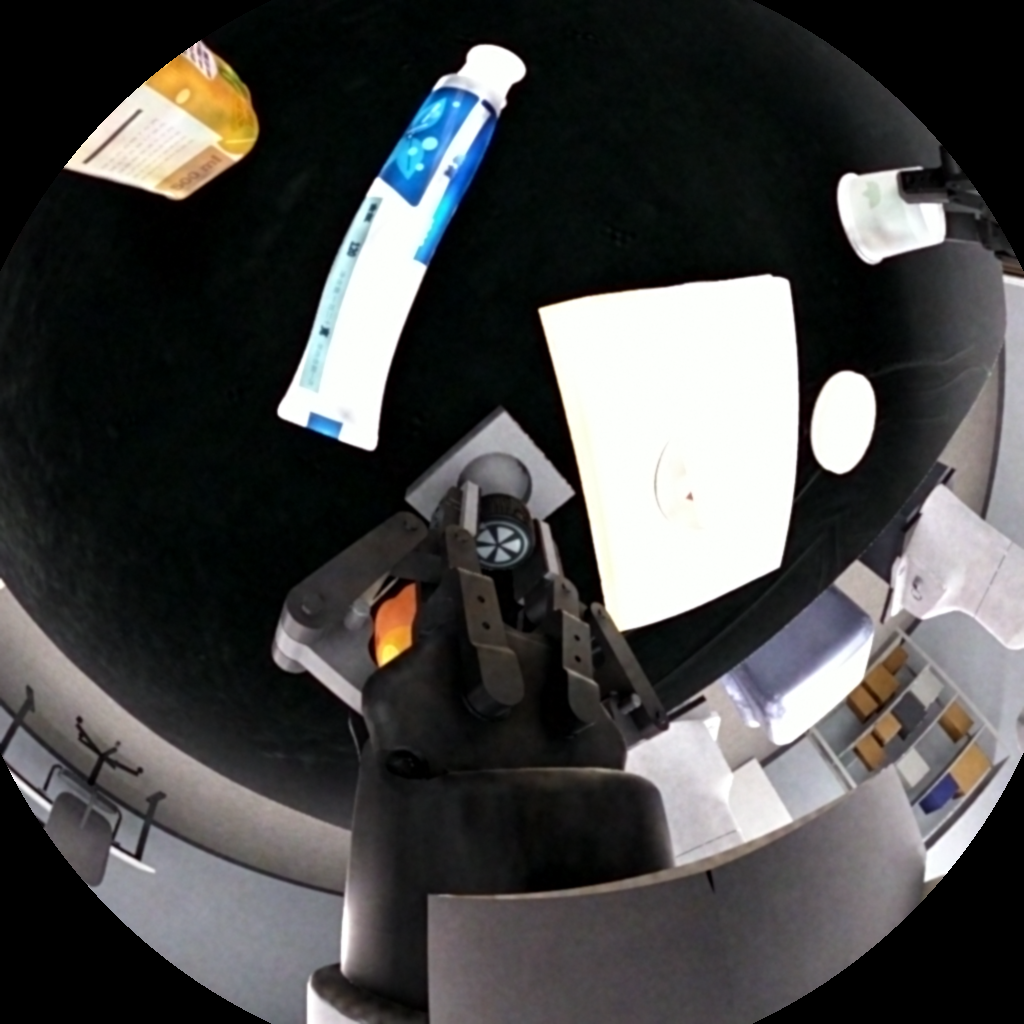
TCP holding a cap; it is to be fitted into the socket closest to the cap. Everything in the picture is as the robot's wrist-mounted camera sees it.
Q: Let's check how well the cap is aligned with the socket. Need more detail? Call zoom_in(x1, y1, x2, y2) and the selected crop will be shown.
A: zoom_in(380, 420, 590, 630)
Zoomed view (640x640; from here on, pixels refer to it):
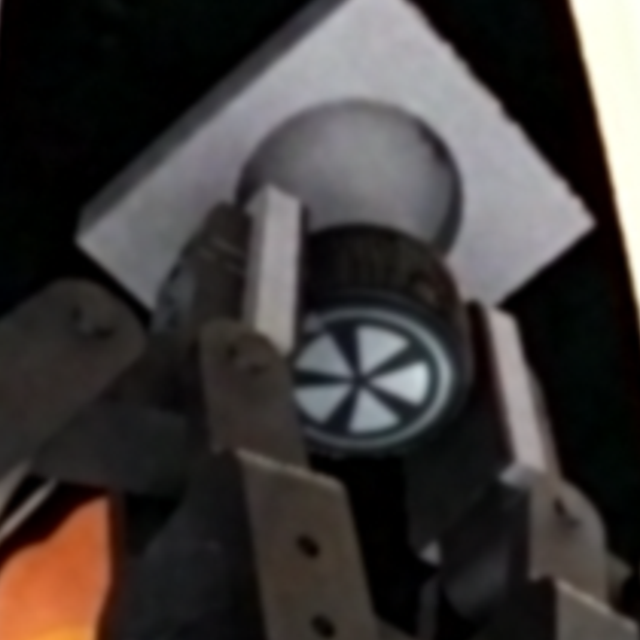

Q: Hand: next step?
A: Swing the cap's rear end 9° right and 7° to the near side, pivoting on its leading end. Move the cap 0.32 cm right and 0.96 cm to the near side. Then push it straight in.
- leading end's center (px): (358, 311)
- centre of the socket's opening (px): (349, 210)
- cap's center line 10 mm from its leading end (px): (359, 353)
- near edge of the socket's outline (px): (318, 103)
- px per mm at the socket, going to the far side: 5.8
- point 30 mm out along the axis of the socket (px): (377, 295)
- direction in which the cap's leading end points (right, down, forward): [-0.04, -0.57, 0.82]
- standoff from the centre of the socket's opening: 1.52 cm
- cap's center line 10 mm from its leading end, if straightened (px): (367, 343)
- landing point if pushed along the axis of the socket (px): (346, 268)
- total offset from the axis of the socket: 1.01 cm
